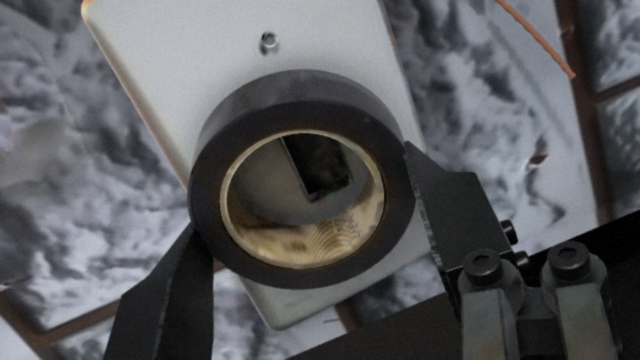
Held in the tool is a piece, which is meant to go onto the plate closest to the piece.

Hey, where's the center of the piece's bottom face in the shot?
(300, 166)
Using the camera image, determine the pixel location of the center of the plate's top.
(300, 145)
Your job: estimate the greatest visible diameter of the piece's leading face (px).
212 px
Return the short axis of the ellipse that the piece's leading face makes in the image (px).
181 px
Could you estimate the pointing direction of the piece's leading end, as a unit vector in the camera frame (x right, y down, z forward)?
[-0.05, -0.53, 0.84]
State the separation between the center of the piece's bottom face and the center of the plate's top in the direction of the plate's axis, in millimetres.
5 mm
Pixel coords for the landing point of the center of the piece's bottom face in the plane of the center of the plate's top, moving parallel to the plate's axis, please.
(297, 158)
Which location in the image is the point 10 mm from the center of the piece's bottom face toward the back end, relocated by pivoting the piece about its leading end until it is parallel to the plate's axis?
(305, 185)
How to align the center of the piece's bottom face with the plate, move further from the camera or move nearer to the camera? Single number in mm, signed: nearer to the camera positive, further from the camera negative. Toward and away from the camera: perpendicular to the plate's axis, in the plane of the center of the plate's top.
4
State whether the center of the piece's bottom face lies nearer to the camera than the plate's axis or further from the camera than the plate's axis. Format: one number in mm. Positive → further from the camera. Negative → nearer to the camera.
4
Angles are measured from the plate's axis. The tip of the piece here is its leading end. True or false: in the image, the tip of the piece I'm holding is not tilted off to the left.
True
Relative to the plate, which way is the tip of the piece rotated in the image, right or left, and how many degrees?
Right, 7 degrees
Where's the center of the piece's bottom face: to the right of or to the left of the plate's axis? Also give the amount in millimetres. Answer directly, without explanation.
left, 2 mm
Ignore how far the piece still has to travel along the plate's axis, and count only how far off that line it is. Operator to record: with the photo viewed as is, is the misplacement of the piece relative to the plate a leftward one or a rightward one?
Leftward
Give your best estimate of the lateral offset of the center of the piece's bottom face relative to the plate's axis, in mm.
4 mm
